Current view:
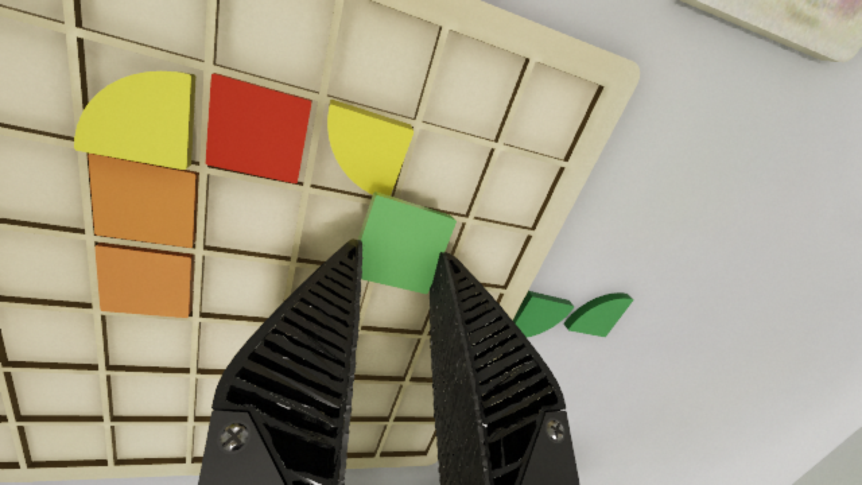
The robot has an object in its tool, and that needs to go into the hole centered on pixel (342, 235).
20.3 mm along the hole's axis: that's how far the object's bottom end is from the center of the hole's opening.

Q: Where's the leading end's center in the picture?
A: (400, 242)
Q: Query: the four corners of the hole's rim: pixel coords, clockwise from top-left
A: (308, 192), (390, 208), (372, 272), (296, 262)
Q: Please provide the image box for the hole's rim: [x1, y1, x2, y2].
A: [296, 192, 390, 272]
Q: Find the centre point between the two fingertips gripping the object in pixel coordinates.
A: (398, 249)
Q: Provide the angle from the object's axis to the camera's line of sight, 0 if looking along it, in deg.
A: 23
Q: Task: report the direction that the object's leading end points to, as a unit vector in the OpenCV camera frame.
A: [-0.26, -0.34, 0.90]
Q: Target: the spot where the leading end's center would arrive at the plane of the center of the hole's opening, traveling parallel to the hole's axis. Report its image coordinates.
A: (392, 214)
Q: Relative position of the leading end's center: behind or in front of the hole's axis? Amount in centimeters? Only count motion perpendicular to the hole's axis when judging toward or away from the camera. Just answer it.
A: 0.53 cm in front
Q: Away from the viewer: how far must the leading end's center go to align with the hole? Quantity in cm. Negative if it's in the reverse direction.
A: 0.53
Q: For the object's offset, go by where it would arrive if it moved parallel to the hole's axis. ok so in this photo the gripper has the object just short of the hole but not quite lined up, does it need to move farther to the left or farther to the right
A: farther to the left
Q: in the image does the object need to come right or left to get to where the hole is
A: left
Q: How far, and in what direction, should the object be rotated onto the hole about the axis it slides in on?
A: 6 degrees counterclockwise
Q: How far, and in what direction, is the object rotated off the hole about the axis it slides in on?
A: 6 degrees clockwise
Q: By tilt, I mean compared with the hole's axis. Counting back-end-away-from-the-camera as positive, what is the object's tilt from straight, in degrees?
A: -9 degrees
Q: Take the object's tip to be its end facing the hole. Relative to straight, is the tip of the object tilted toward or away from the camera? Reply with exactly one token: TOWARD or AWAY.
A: AWAY
